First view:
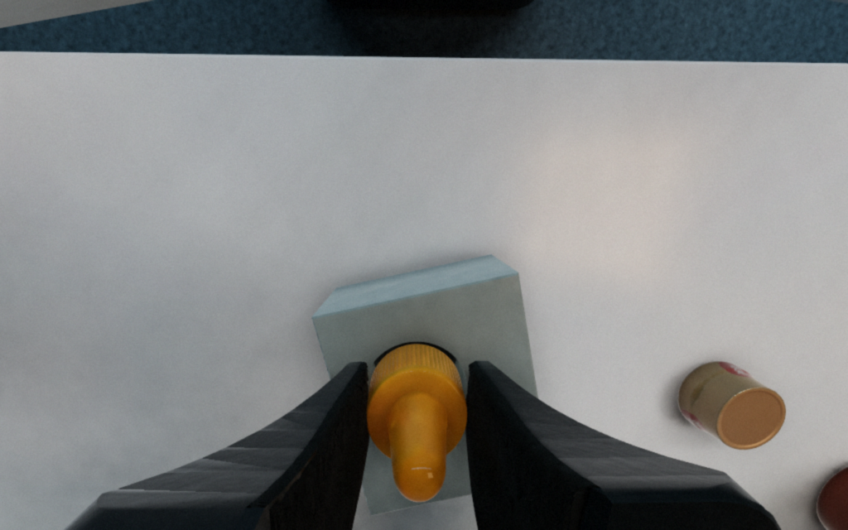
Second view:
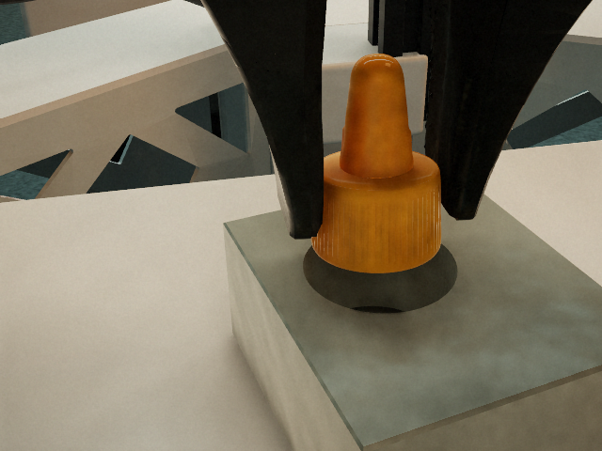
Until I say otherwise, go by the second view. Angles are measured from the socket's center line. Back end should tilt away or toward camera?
toward
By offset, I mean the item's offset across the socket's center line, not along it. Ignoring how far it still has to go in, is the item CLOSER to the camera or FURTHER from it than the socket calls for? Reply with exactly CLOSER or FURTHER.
FURTHER
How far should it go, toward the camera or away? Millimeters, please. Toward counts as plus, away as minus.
+3 mm
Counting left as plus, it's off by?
1 mm
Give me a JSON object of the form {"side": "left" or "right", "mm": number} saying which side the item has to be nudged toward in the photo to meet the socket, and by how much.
{"side": "right", "mm": 1}
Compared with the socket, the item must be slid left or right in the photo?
Right
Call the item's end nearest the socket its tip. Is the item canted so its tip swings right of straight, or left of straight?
Right
